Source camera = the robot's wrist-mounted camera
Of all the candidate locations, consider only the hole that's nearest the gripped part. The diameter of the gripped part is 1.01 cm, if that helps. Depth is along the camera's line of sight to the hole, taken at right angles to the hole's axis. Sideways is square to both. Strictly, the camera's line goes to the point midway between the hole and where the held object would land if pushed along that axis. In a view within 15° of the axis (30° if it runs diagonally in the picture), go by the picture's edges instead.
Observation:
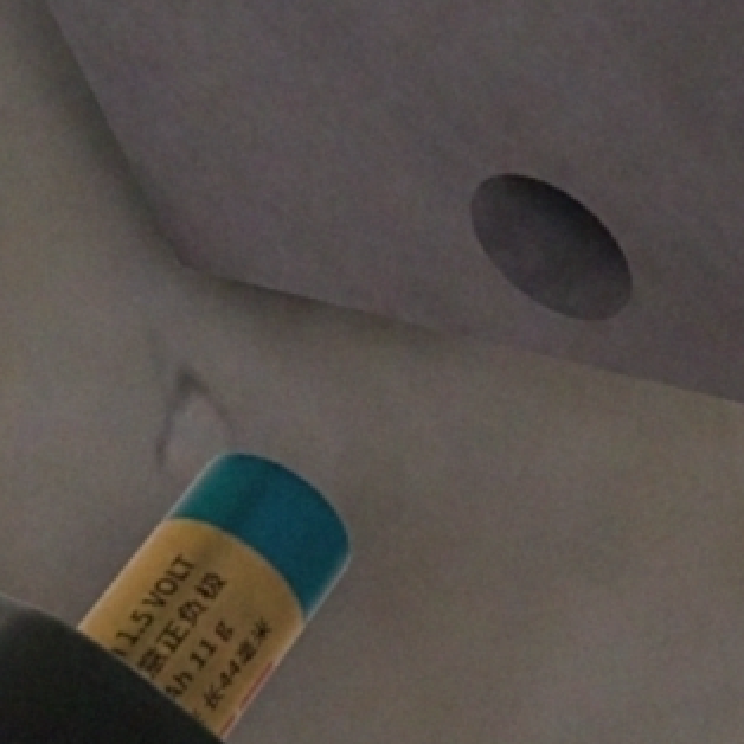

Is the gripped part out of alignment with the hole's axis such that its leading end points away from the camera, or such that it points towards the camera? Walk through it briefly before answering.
Leading end at (284, 505)
10 mm back along its center line: (190, 630)
If it were straight, that would be at (179, 629)
The difference has a component of 5.6 px towards the camera
At about 6.11 px/mm, that's 5.6 / 6.11 = 0.9 mm
Its rear end leans asin(0.9 / 10) = 5° that way, so its leading end points away from the camera
=> away
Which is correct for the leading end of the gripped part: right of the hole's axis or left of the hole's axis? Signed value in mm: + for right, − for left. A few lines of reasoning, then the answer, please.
Leading end at (284, 505), hole at (549, 248)
Gap along the axis ≈ 25.0 mm
Pushed straight in, it lands at (516, 232)
Its miss has a component of 35.9 px left
Scale that way ≈ 15.68 px/mm
Offset = 35.9 / 15.68 = 2.3 mm
=> -2.3
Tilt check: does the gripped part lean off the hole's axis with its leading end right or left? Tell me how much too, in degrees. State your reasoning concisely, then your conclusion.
Leading end at (284, 505)
10 mm back along its center line: (190, 630)
If it were straight, that would be at (179, 629)
The difference has a component of 9.0 px right
At about 17.81 px/mm, that's 9.0 / 17.81 = 0.5 mm
Its rear end leans asin(0.5 / 10) = 3° that way, so its leading end points left
=> left, 3°
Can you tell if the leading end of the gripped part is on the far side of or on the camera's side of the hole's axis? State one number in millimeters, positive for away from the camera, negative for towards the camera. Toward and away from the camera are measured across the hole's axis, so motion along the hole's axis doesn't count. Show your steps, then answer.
Leading end at (284, 505), hole at (549, 248)
Gap along the axis ≈ 25.0 mm
Pushed straight in, it lands at (516, 232)
Its miss has a component of 9.4 px away from the camera
Scale that way ≈ 8.73 px/mm
Offset = 9.4 / 8.73 = 1.1 mm
=> 1.1
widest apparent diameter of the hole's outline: 191 px
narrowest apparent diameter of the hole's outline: 107 px
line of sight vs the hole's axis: 56°
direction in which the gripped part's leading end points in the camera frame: [0.50, -0.67, 0.55]
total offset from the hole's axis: 2.5 mm
